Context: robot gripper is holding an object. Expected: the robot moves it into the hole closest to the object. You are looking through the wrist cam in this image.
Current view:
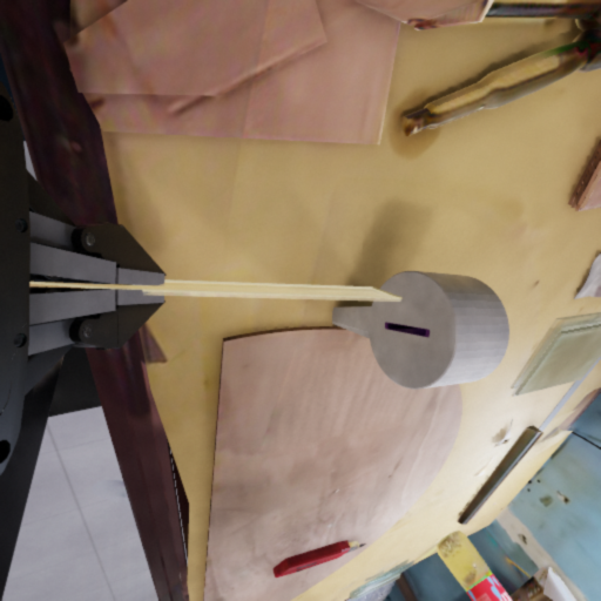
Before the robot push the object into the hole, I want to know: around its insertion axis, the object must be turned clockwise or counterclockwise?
Counterclockwise
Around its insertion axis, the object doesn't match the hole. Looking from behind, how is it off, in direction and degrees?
Clockwise by 10°
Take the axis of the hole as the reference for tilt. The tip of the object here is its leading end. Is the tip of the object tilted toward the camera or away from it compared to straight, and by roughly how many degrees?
Toward the camera, 11°
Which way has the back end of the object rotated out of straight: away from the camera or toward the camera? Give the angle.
Away from the camera, 11°
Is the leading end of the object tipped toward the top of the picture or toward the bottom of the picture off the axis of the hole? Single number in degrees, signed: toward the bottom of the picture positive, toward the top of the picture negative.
0
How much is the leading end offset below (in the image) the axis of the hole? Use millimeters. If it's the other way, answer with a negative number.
-20.2
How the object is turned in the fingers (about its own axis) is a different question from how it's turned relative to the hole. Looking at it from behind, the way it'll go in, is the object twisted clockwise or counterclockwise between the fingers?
clockwise
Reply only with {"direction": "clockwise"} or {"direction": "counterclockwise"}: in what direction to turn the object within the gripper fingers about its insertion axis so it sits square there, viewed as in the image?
{"direction": "counterclockwise"}
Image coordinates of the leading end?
(388, 293)
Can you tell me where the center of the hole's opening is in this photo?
(405, 329)
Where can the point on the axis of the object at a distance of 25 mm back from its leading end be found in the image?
(348, 292)
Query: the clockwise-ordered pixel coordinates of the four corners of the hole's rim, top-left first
(387, 322), (426, 329), (425, 336), (387, 328)
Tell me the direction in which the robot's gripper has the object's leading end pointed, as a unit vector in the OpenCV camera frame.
[0.96, 0.02, 0.28]
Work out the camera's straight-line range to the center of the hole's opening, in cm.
20.3 cm
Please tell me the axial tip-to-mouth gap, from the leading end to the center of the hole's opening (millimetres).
13.3
